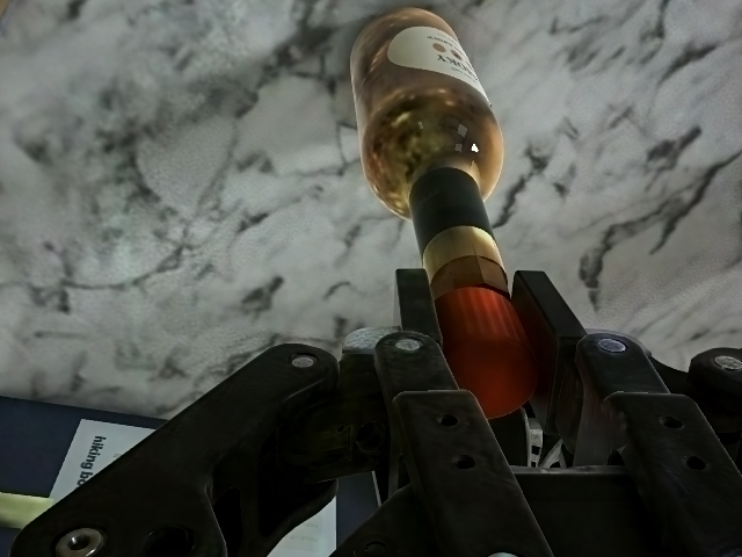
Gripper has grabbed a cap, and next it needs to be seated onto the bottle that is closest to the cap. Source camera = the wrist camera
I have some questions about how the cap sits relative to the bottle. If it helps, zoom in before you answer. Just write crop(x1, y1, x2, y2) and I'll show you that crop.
crop(370, 250, 580, 460)
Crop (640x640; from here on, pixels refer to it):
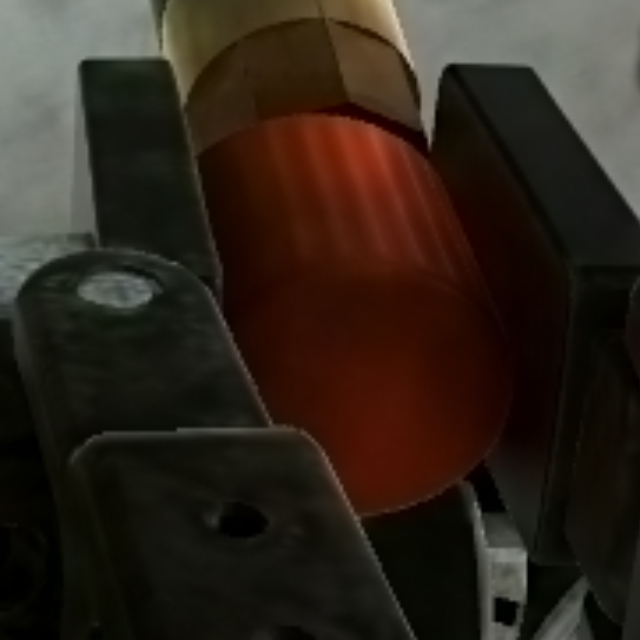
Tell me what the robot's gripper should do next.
Swing the cap's rear end 4 deg away from the viewer, pivoting on its leading end. Shift the cap 2.5 mm to the right and 4.6 mm away from the viewer. Then push it straight on.
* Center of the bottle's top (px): (325, 195)
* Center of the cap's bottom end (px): (303, 238)
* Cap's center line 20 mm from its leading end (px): (350, 409)
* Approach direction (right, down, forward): [-0.06, -0.59, 0.81]
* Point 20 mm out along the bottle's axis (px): (373, 368)
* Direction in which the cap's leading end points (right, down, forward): [-0.04, -0.53, 0.85]
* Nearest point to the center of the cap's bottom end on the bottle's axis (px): (347, 273)
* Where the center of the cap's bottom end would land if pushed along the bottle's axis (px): (283, 161)
